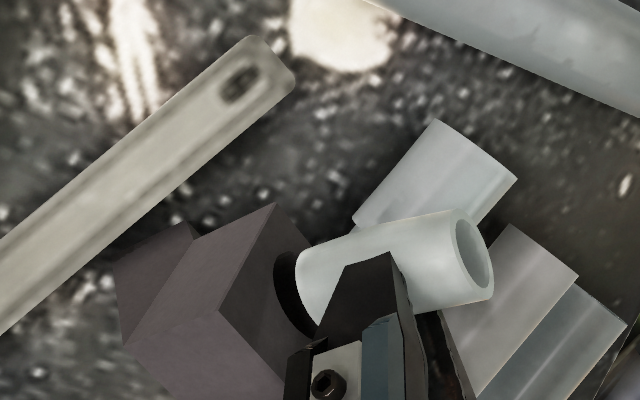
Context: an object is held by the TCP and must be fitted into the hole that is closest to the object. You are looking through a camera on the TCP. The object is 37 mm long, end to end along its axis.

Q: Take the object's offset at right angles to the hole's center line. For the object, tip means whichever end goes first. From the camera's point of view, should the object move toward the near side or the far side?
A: Toward the far side.

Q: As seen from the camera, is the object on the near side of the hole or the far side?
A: near

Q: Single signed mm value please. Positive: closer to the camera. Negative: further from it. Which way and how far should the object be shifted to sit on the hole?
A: -2

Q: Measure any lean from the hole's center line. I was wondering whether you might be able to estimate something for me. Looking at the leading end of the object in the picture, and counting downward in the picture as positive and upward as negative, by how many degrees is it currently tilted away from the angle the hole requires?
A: -5°

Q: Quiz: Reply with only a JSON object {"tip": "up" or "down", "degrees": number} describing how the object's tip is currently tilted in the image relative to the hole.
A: {"tip": "up", "degrees": 5}

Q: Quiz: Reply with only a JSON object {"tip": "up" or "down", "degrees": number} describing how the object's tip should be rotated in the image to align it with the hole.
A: {"tip": "down", "degrees": 5}
